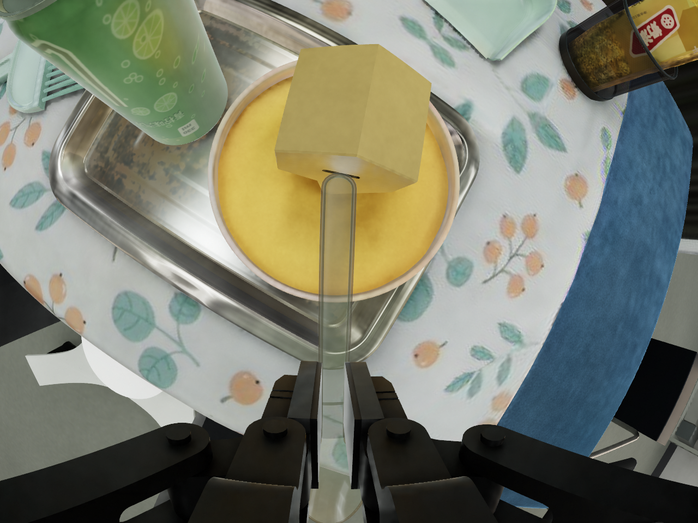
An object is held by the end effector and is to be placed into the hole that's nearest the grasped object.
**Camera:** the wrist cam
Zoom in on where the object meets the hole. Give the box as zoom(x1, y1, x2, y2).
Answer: zoom(260, 140, 430, 310)
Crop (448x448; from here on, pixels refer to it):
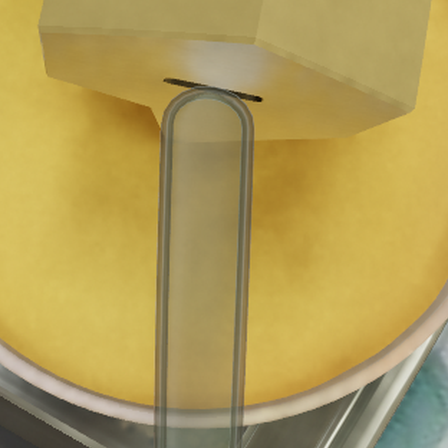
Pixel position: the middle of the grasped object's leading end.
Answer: (209, 86)
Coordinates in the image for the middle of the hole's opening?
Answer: (213, 90)
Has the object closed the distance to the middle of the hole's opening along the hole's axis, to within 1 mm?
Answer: yes
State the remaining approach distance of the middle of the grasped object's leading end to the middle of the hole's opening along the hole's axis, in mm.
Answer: 0 mm
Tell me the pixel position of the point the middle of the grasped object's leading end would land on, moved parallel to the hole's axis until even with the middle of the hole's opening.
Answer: (209, 84)
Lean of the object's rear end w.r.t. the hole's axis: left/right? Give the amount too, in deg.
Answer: 8.4 deg right
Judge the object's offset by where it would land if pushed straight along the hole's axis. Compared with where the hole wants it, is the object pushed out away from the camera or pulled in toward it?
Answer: Pulled in
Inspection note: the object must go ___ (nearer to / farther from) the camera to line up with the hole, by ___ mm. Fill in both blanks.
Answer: Farther from, 3 mm
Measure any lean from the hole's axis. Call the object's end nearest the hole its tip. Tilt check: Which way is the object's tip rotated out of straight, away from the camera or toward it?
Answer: The tip is rotated 1.6° away from the camera.
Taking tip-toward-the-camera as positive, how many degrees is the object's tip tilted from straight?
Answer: -1.6 degrees
